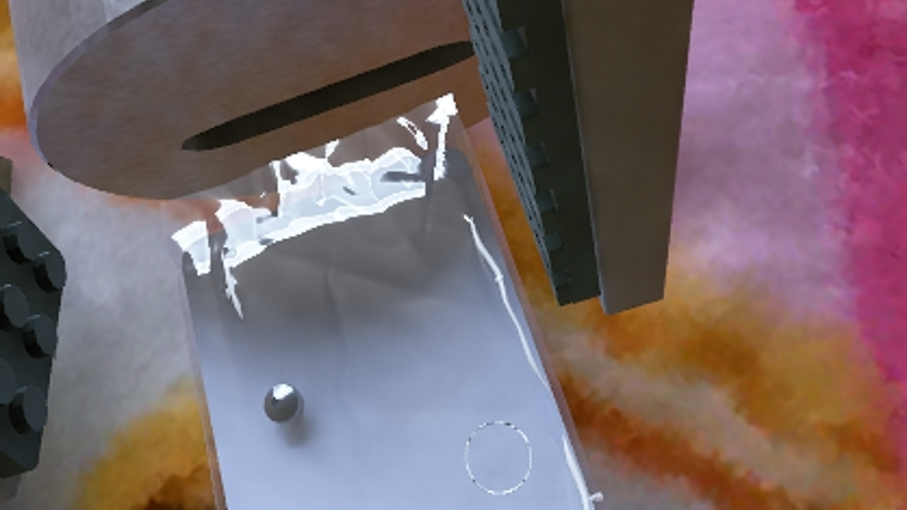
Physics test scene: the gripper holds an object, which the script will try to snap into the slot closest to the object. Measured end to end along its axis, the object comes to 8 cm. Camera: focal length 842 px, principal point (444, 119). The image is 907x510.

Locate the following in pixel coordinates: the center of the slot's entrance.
(331, 97)

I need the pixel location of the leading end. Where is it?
(305, 148)

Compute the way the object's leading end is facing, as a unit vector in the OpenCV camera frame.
[-0.30, -0.86, 0.42]

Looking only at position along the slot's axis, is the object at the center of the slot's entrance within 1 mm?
no

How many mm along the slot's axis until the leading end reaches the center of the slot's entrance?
5 mm

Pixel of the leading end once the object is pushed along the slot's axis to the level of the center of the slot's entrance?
(294, 108)

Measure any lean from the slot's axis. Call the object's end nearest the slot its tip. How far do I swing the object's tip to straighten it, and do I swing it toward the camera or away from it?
5.9°, toward the camera

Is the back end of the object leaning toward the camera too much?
Yes

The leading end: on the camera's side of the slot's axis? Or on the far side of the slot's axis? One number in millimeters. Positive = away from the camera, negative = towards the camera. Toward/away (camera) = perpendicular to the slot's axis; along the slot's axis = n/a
0
